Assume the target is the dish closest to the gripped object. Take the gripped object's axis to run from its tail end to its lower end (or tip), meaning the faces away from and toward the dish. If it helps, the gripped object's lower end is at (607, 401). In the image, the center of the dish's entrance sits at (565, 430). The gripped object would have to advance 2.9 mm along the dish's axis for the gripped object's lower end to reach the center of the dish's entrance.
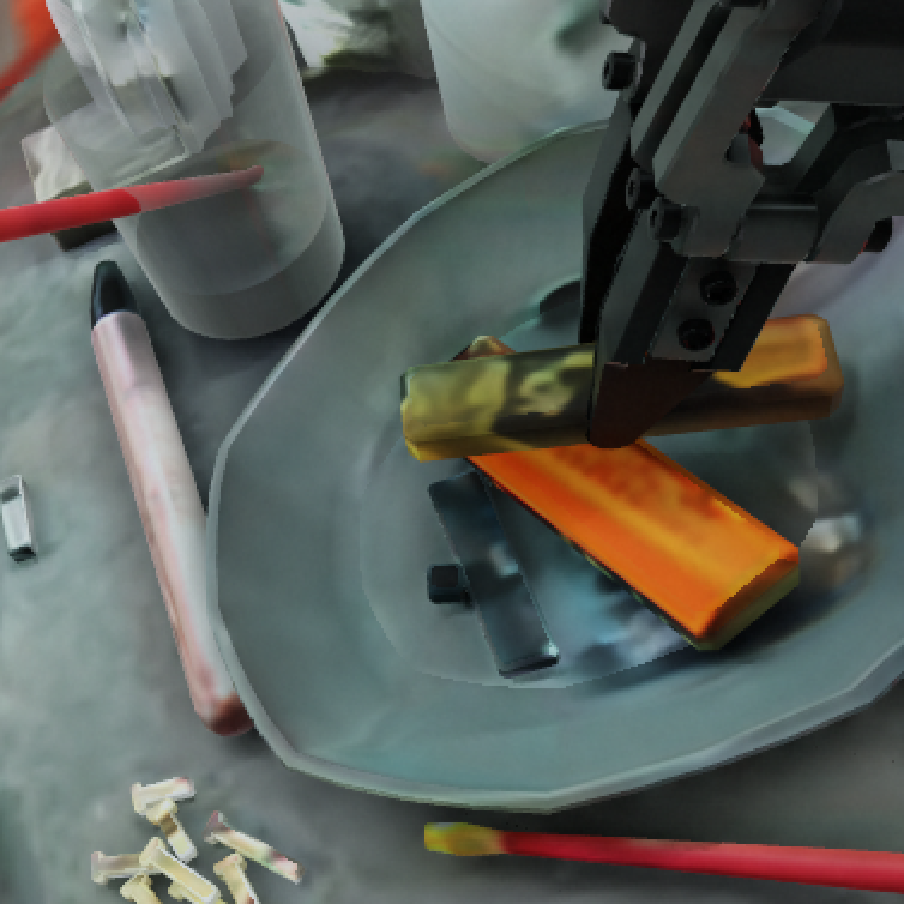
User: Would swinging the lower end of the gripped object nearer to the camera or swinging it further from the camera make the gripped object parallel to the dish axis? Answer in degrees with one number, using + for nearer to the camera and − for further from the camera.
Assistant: 0
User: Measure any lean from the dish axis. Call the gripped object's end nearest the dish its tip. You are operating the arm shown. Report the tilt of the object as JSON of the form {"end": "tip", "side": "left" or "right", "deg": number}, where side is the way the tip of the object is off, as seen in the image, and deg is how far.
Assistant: {"end": "tip", "side": "left", "deg": 2}
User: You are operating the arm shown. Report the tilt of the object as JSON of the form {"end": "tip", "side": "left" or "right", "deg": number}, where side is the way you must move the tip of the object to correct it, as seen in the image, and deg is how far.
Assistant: {"end": "tip", "side": "right", "deg": 2}
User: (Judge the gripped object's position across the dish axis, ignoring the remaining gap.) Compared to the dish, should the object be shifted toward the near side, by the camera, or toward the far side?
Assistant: Toward the near side, 3.7 mm.
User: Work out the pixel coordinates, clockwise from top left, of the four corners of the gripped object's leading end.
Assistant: (404, 389), (820, 335), (842, 416), (409, 463)
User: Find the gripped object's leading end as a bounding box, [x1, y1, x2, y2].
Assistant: [404, 335, 842, 463]
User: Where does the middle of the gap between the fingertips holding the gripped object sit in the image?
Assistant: (598, 414)
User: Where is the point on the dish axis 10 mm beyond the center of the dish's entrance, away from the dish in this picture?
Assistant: (561, 404)
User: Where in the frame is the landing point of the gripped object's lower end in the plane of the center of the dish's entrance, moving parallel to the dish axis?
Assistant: (608, 409)
